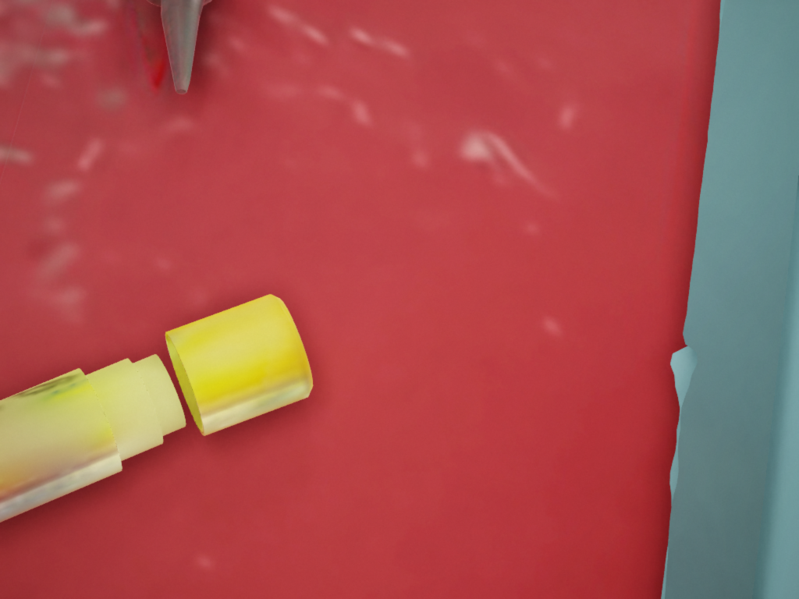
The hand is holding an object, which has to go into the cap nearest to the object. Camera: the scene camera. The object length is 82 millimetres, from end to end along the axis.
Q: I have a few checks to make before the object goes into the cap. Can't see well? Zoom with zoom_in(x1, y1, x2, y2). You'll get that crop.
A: zoom_in(0, 249, 350, 599)
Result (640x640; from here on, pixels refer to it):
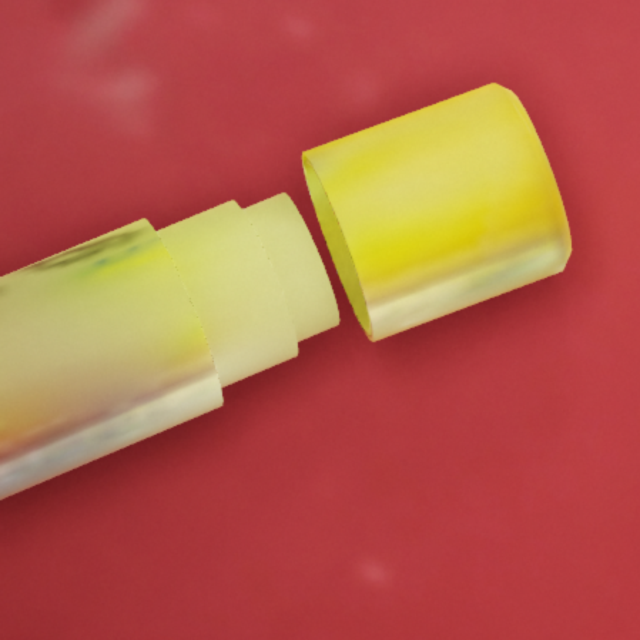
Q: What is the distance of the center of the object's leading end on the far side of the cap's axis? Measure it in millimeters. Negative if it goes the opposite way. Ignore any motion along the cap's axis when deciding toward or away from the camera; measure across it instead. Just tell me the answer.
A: 2
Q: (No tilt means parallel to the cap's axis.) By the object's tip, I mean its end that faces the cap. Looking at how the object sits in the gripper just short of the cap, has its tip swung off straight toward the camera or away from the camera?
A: Its tip has swung 2° away from the camera.
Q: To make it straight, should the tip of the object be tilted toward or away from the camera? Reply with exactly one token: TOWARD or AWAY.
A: TOWARD
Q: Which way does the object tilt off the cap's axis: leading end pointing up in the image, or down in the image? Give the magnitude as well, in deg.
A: Up, 2°
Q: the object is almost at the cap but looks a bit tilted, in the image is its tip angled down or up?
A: its tip is angled up.
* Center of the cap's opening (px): (337, 247)
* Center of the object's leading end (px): (310, 258)
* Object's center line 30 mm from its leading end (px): (76, 356)
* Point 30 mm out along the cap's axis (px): (99, 335)
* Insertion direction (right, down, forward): [0.92, -0.34, 0.19]
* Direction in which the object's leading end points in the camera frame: [0.90, -0.37, 0.23]
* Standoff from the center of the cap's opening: 3 mm
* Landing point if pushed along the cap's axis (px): (336, 249)
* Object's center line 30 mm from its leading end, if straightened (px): (72, 346)
